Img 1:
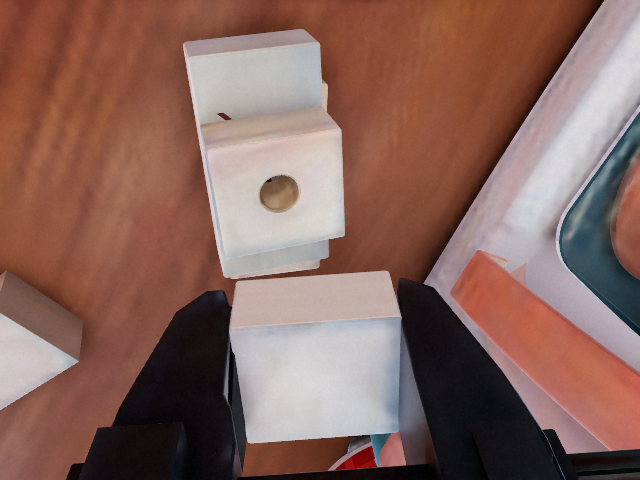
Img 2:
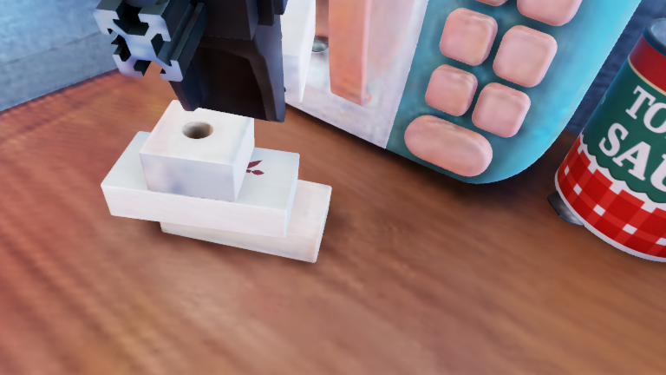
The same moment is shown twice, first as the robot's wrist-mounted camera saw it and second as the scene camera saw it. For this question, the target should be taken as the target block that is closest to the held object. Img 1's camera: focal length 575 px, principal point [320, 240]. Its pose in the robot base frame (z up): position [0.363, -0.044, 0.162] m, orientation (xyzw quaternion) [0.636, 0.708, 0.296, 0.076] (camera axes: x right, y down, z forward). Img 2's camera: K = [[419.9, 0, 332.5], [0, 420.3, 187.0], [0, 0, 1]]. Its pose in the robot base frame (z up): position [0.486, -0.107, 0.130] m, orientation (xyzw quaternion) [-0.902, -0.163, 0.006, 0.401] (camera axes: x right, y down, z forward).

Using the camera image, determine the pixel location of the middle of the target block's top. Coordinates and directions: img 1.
[281, 196]
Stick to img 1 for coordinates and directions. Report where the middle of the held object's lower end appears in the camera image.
[316, 332]
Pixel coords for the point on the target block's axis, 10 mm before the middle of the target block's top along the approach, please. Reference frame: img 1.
[291, 217]
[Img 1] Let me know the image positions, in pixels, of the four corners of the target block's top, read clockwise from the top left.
[205, 149], [342, 127], [346, 236], [225, 260]
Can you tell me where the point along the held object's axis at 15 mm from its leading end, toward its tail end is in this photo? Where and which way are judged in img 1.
[319, 383]
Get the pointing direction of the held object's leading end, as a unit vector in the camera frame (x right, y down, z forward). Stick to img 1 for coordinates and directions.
[-0.05, -0.50, 0.87]
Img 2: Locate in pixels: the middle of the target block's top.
[200, 129]
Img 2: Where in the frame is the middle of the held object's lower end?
[257, 60]
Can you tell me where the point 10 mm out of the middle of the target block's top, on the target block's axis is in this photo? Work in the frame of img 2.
[197, 103]
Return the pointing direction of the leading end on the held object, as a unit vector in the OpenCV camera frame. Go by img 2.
[-0.04, 0.56, 0.82]
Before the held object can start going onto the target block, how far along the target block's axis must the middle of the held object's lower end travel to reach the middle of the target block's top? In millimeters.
27 mm
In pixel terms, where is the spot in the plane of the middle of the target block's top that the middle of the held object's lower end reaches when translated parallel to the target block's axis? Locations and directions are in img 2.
[257, 137]
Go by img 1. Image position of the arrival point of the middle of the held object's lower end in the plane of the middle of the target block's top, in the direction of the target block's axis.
[287, 262]
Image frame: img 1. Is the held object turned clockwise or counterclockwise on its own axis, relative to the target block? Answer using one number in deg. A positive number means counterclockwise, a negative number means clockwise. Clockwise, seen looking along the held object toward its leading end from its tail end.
-1
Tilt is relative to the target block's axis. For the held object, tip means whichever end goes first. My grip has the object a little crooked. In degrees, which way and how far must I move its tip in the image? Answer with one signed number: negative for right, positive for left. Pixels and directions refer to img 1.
11°
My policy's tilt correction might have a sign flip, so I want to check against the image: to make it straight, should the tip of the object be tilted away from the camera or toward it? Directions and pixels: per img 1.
The tip should be tilted toward the camera.
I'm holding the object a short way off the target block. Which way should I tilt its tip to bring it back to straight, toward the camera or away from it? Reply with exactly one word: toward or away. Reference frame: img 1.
toward
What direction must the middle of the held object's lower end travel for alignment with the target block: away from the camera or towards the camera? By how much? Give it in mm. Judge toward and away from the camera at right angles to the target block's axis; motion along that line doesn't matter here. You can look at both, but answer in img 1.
towards, 18 mm
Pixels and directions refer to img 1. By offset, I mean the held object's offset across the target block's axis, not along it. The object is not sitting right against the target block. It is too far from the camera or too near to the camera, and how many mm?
Too far from the camera, by 18 mm.
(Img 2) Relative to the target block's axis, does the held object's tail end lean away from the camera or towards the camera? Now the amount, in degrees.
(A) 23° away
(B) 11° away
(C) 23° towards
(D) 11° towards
D
